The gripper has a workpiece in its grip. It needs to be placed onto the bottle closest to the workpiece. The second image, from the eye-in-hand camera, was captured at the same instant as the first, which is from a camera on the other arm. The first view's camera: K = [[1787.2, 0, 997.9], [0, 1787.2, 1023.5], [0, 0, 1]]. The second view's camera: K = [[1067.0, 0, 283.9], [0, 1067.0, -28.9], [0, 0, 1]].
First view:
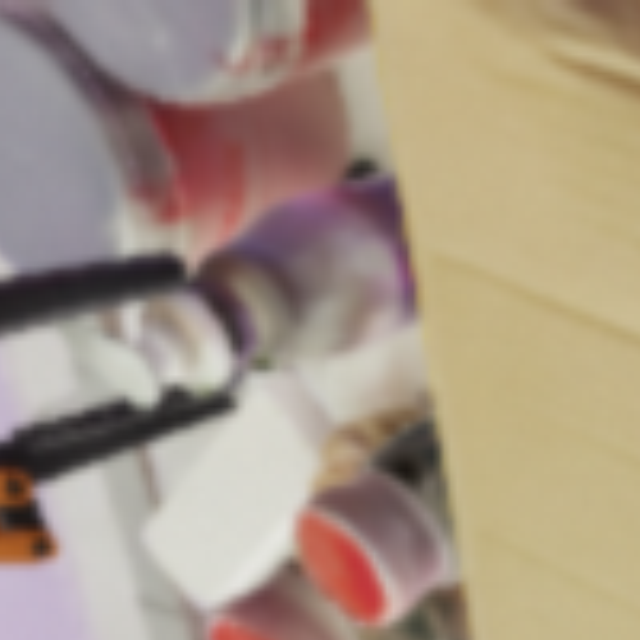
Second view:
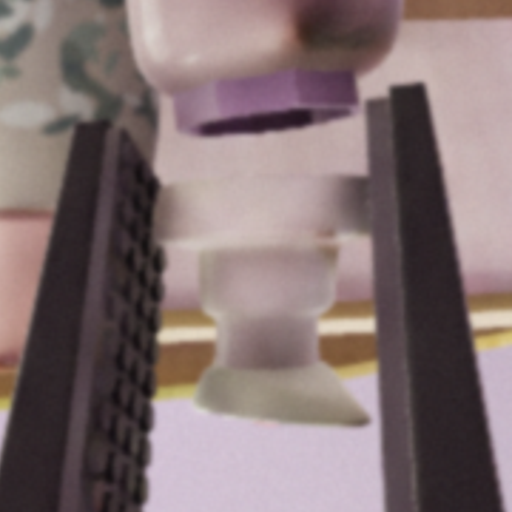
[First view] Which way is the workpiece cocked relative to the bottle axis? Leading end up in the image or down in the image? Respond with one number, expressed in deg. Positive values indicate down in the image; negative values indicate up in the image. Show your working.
Leading end at (195, 335)
20 mm back along its center line: (146, 359)
If it were straight, that would be at (146, 355)
The difference has a component of 4.0 px down in the image
At about 3.71 px/mm, that's 4.0 / 3.71 = 1.1 mm
Its rear end leans asin(1.1 / 20) = 3° that way, so its leading end points up in the image
=> -3
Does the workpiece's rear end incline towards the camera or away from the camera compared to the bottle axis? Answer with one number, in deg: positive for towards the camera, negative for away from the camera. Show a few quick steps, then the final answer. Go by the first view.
If it were straight, the workpiece would be seen about 52° from end-on
It's seen about 56° from end-on
Its rear end leans 56 - 52 = 4° away from the camera, so its leading end points towards the camera
=> -4
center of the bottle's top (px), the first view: (214, 325)
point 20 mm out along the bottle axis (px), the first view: (166, 345)
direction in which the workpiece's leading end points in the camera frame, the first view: [0.48, -0.62, 0.63]
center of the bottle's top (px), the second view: (272, 123)
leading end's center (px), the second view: (273, 182)
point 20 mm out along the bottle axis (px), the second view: (288, 274)
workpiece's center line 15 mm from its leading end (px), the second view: (276, 299)
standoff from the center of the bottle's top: 8.0 mm
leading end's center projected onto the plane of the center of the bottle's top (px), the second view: (267, 123)
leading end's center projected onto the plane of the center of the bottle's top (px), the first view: (214, 327)
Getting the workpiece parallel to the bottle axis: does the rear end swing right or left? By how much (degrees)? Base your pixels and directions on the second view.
5° right
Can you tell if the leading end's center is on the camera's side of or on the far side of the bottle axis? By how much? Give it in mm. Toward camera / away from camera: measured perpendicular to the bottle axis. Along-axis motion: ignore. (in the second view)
Can't tell exactly from this view: somewhere between 4.0 mm to the camera's side and 7.0 mm to the far side. A closer look or another angle would help.
